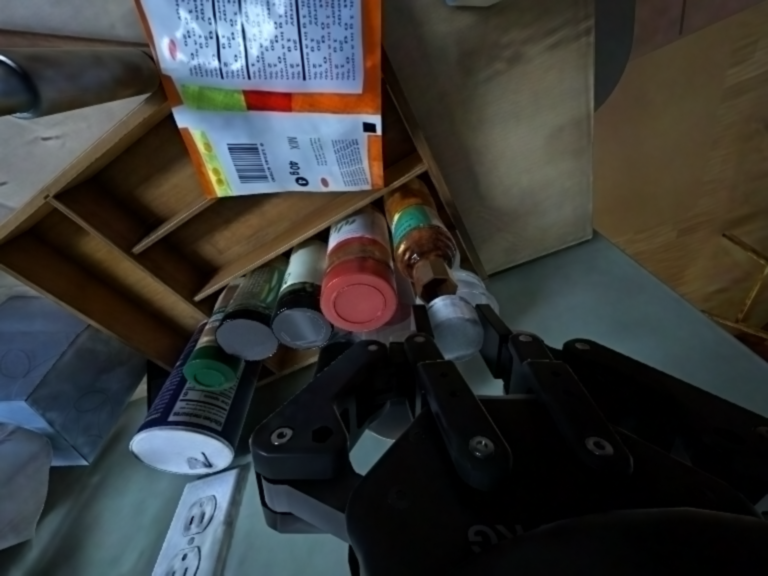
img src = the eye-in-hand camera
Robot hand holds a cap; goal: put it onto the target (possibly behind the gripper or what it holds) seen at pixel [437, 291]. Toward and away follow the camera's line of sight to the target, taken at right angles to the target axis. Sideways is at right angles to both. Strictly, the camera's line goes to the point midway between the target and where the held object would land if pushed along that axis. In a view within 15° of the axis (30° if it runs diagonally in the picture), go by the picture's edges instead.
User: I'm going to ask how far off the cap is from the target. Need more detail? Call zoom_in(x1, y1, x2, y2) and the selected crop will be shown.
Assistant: zoom_in(380, 270, 510, 400)
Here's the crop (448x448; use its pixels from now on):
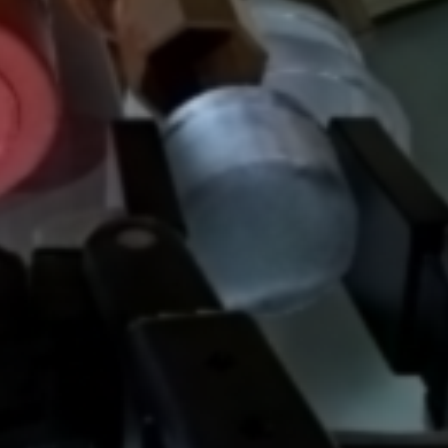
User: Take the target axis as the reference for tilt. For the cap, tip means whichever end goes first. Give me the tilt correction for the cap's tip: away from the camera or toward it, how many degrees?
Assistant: Toward the camera, 12°
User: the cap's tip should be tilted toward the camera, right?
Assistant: yes
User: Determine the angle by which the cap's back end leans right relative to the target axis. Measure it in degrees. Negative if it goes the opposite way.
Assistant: 0
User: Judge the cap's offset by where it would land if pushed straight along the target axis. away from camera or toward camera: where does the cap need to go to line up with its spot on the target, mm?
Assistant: toward camera, 1.8 mm
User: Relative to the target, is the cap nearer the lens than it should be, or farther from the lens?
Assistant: Farther
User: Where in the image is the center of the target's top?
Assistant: [199, 75]
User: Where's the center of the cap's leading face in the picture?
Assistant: [237, 168]
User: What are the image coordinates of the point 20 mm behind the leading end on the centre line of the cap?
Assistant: [262, 243]
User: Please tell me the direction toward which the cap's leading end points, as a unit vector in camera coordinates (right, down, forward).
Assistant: [0.01, -0.43, 0.90]
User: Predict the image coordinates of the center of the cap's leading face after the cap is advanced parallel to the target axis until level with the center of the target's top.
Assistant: [207, 80]
